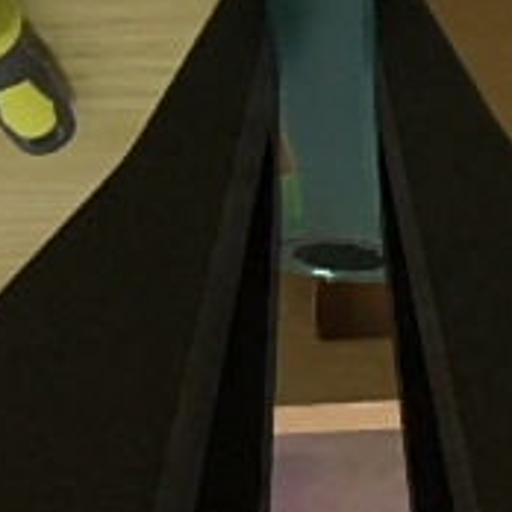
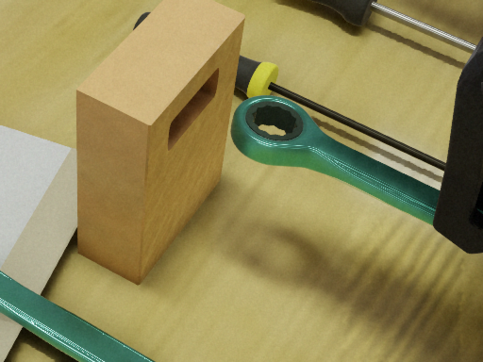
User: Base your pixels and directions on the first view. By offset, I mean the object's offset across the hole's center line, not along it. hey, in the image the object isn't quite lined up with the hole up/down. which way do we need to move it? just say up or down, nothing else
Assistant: down
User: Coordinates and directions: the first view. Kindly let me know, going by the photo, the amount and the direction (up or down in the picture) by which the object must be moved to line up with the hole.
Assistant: Down, 4 mm
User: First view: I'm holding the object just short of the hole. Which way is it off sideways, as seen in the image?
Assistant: Left.
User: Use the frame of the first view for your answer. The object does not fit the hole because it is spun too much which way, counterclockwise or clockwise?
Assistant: clockwise
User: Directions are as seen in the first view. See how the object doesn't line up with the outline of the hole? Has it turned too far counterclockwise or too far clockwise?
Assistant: clockwise
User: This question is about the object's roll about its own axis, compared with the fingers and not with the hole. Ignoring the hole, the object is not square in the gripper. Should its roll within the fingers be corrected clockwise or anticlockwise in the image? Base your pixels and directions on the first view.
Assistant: Anticlockwise
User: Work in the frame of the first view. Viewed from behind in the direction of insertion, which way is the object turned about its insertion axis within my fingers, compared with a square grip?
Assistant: Clockwise
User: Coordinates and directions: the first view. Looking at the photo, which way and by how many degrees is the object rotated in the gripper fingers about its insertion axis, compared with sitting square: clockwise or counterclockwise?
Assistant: clockwise, 8°
